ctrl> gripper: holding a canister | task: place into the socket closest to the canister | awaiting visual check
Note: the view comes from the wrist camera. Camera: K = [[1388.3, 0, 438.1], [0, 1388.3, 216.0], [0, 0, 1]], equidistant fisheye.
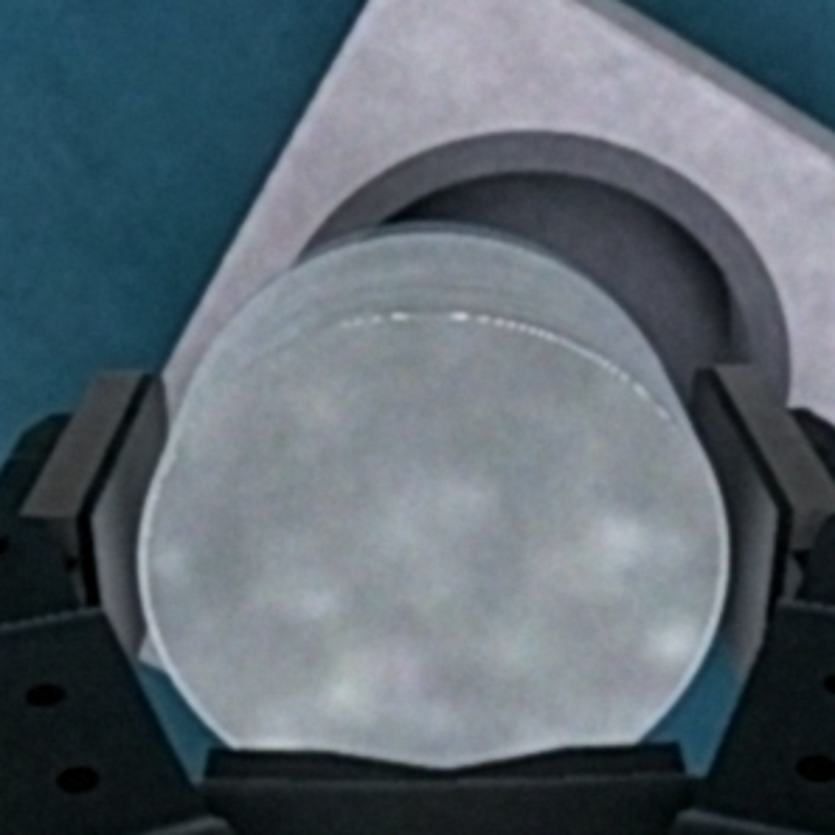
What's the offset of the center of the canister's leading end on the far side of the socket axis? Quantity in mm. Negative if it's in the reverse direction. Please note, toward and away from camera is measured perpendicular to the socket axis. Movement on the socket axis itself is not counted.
0.4
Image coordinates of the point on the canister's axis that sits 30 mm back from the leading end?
(434, 586)
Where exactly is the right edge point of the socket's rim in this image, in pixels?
(752, 394)
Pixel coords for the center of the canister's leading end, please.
(428, 455)
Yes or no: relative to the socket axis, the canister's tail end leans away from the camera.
no
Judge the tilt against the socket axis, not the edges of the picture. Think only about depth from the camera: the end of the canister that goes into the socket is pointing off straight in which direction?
Away from the camera
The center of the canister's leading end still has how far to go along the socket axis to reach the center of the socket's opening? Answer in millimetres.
18.8 mm
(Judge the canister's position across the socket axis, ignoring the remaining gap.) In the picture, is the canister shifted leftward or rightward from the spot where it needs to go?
It's shifted leftward.
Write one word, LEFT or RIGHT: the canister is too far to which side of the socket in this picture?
LEFT
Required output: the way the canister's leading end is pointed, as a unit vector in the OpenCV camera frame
[-0.03, -0.26, 0.97]
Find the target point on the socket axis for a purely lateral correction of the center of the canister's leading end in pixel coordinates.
(531, 456)
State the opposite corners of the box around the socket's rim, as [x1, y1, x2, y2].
[303, 170, 752, 581]
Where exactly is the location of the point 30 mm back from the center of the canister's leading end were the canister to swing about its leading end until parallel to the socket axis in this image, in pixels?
(413, 596)
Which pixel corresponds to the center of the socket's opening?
(528, 389)
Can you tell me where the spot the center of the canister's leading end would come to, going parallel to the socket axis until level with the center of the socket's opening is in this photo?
(436, 389)
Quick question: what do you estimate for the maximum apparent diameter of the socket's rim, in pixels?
449 px
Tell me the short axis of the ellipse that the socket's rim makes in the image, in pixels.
408 px
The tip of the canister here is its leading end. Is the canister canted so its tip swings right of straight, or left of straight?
Left
